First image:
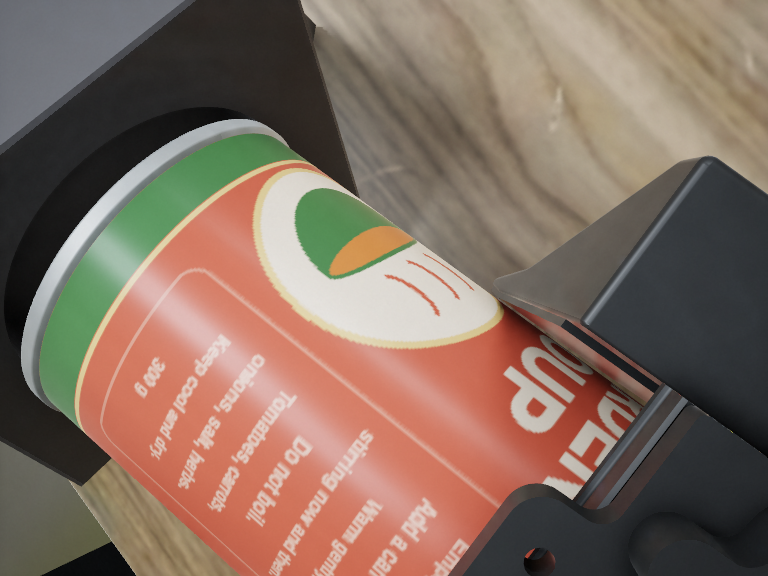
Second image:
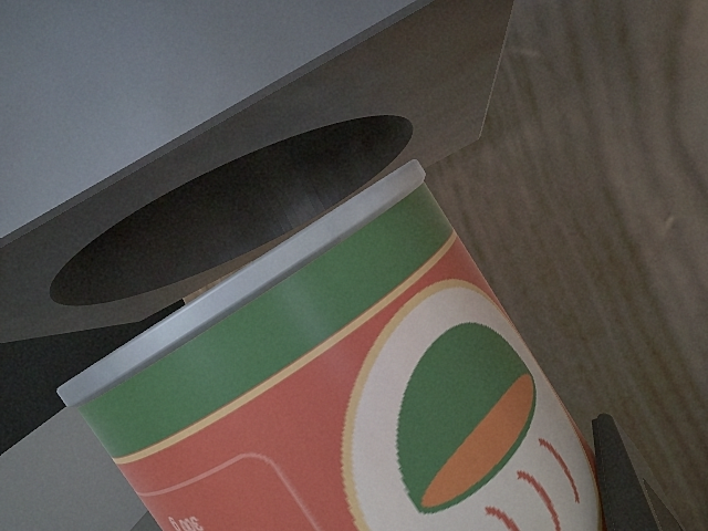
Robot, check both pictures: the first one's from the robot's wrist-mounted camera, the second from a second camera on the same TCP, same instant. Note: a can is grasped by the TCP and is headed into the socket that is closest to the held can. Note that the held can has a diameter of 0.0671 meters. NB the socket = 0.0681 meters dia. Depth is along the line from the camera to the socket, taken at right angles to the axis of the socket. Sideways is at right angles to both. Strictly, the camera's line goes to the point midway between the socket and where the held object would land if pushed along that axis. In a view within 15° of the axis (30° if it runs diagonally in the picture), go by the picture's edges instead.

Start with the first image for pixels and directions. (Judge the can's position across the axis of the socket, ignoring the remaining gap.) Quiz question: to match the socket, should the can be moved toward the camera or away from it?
Away from it
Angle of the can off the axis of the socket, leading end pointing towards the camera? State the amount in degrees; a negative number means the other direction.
+10
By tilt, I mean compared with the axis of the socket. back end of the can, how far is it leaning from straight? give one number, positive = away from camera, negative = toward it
+10°
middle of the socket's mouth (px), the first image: (162,255)
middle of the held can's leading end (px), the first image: (168,267)
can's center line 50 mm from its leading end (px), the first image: (364,427)
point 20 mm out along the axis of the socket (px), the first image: (222,310)
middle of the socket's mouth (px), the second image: (243,219)
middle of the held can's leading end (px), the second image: (244,268)
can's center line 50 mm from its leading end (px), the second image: (404,509)
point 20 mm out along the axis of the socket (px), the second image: (293,318)
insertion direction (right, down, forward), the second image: [-0.46, -0.89, 0.07]
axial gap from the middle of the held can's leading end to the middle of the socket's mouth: 9.1 mm
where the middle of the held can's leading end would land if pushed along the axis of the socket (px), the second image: (220,220)
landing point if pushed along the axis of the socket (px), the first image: (141,242)
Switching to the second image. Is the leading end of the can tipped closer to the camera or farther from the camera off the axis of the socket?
closer
